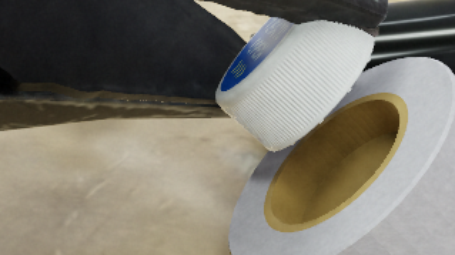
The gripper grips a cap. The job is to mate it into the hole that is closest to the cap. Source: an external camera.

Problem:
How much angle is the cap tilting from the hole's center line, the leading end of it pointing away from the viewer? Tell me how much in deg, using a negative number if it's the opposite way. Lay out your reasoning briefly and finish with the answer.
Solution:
Leading end at [319, 93]
10 mm back along its center line: [283, 59]
If it were straight, that would be at [287, 58]
The difference has a component of 2.1 px away from the viewer
At about 1.71 px/mm, that's 2.1 / 1.71 = 1.2 mm
Its tail end leans asin(1.2 / 10) = 7° that way, so its leading end points toward the viewer
Answer: -7
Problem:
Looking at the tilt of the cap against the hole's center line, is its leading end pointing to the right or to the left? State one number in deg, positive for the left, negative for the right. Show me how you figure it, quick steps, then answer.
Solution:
Leading end at [319, 93]
10 mm back along its center line: [283, 59]
If it were straight, that would be at [287, 58]
The difference has a component of 4.1 px to the left
At about 5.2 px/mm, that's 4.1 / 5.2 = 0.8 mm
Its tail end leans asin(0.8 / 10) = 5° that way, so its leading end points to the right
Answer: -5
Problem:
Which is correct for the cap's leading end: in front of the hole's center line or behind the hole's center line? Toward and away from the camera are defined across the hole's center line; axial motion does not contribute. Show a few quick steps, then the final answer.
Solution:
Leading end at [319, 93], hole at [332, 160]
Gap along the axis ≈ 8.2 mm
Pushed straight in, it lands at [345, 120]
Its miss has a component of 20.2 px away from the viewer
Scale that way ≈ 2.19 px/mm
Offset = 20.2 / 2.19 = 9.2 mm
Answer: Behind
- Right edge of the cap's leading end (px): [372, 35]
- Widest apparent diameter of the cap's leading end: 154 px
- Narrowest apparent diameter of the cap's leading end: 41 px
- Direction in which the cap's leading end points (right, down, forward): [0.74, 0.62, 0.25]
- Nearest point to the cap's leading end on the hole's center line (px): [305, 132]
